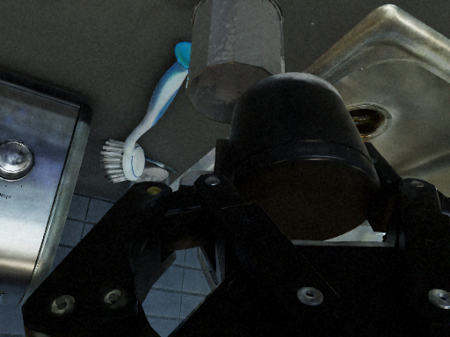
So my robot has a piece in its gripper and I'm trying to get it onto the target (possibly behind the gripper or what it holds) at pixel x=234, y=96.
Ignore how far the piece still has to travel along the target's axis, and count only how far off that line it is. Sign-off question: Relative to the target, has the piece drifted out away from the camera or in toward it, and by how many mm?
In toward the camera, 4 mm
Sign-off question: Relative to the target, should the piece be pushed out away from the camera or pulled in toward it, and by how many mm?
Out away from the camera, 4 mm
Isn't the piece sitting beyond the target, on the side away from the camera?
No
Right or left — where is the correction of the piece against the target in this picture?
Left
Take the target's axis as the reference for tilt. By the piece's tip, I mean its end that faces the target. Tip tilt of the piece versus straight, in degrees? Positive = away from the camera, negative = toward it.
+12°
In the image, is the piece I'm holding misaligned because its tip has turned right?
No
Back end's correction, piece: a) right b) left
b
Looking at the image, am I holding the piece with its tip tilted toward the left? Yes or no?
Yes
